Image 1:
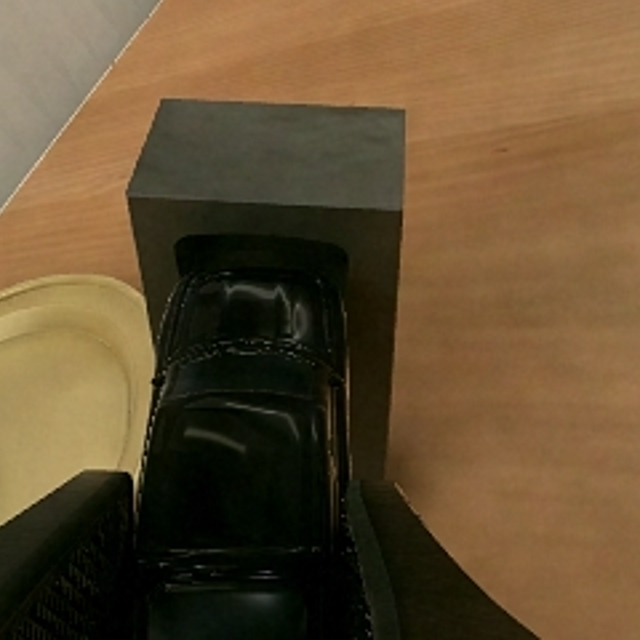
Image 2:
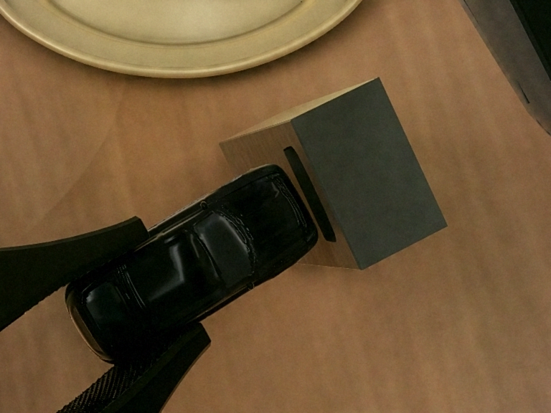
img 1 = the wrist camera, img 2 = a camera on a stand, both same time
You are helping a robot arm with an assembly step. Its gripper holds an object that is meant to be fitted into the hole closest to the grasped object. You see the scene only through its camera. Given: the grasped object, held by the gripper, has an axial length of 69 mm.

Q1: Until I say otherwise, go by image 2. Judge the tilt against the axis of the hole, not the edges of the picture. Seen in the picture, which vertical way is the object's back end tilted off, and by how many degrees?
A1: Down, 4°

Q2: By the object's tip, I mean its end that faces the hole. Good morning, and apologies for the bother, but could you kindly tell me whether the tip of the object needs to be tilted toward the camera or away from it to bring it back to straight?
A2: Away

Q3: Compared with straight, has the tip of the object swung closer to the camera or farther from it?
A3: closer

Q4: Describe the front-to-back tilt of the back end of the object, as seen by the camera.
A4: Leaning away from the camera
